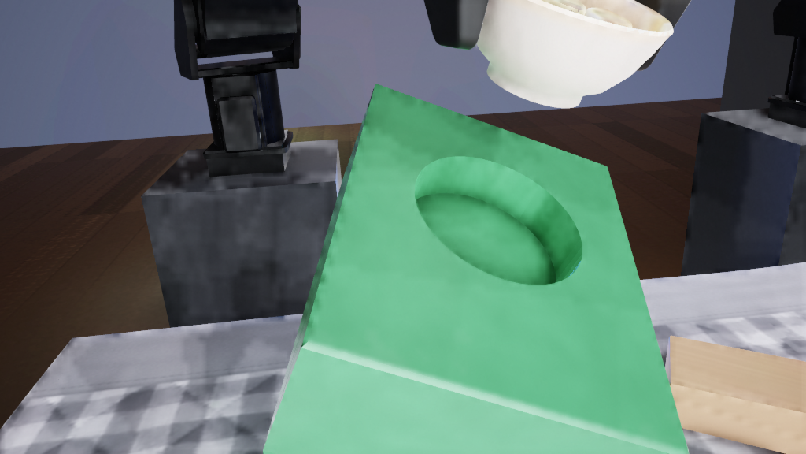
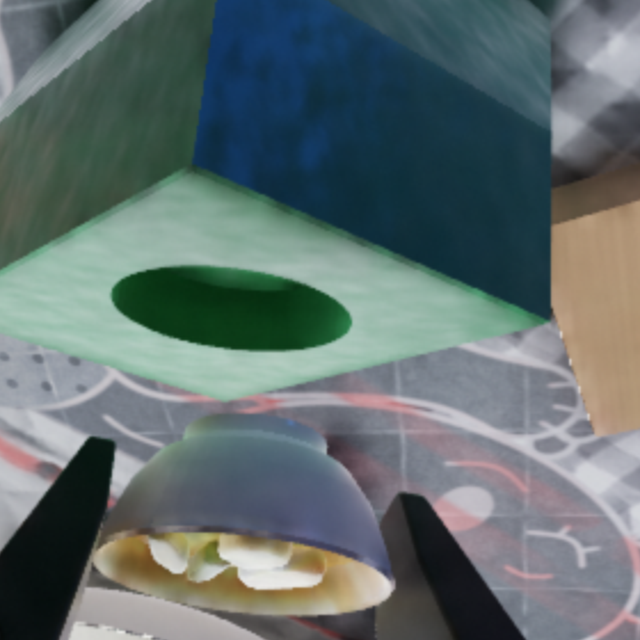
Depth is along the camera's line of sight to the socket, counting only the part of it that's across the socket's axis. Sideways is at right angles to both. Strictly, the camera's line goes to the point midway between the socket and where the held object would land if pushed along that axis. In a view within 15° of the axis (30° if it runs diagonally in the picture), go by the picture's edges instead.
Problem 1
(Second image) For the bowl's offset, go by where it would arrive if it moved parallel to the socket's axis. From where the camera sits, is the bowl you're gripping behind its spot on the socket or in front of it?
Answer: In front
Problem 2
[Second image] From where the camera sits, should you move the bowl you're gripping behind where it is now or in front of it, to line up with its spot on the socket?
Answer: Behind
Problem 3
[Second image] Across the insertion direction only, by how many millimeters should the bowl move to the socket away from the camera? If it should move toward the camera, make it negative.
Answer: +14 mm
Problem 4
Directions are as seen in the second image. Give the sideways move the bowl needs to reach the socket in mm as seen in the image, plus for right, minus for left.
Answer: -6 mm
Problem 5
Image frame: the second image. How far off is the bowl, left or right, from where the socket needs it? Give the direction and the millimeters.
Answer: 6 mm right
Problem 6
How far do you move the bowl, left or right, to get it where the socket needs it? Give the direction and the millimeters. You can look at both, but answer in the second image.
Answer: 6 mm left
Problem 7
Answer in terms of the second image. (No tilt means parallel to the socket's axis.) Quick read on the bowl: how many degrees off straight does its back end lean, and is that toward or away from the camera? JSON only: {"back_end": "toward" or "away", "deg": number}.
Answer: {"back_end": "toward", "deg": 8}
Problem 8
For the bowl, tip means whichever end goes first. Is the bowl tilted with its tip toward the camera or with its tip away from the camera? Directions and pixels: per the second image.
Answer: It's tilted 8° with its tip away from the camera.
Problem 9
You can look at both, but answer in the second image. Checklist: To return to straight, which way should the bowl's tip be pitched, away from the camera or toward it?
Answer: The tip should be pitched 8° toward the camera.
